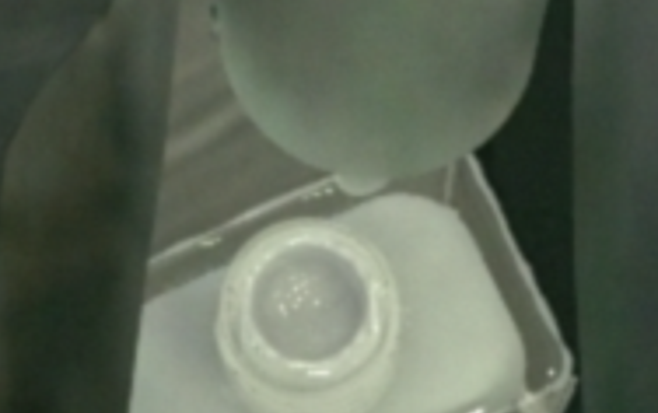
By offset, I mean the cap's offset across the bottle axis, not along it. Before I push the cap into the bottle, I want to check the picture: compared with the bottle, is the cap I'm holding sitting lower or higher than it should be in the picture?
higher
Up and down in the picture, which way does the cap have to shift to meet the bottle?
Down
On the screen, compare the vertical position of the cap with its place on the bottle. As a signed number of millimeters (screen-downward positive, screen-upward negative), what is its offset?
-3.1 mm
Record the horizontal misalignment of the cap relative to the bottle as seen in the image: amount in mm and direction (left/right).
3.6 mm right
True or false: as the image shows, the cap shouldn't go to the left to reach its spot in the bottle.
False
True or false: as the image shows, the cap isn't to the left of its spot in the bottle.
True
